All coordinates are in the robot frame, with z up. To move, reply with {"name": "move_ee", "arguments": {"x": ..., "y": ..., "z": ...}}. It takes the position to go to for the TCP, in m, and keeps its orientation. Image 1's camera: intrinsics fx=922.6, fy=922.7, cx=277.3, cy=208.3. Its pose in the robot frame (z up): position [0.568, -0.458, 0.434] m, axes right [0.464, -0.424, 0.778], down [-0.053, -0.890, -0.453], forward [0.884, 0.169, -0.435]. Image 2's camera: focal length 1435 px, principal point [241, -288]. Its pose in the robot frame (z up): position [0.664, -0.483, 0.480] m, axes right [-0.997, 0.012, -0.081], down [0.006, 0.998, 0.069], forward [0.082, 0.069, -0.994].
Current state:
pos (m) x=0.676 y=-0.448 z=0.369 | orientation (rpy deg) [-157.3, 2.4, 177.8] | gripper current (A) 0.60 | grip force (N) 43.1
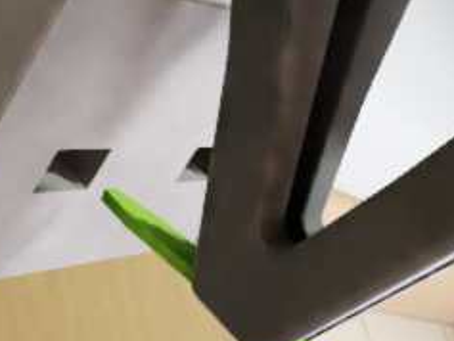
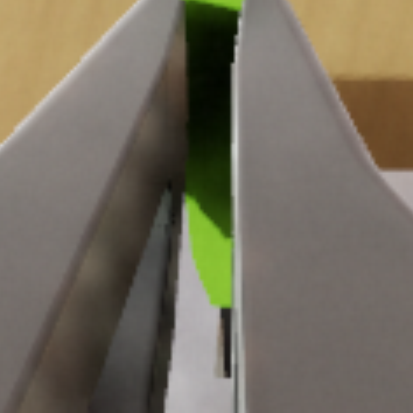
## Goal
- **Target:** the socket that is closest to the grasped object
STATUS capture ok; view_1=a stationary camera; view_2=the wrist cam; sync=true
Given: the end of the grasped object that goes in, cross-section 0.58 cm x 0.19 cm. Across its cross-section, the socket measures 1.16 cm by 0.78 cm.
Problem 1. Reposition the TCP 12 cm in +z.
{"name": "move_ee", "arguments": {"x": 0.676, "y": -0.448, "z": 0.489}}
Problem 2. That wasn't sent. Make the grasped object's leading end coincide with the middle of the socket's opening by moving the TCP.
{"name": "move_ee", "arguments": {"x": 0.671, "y": -0.444, "z": 0.369}}
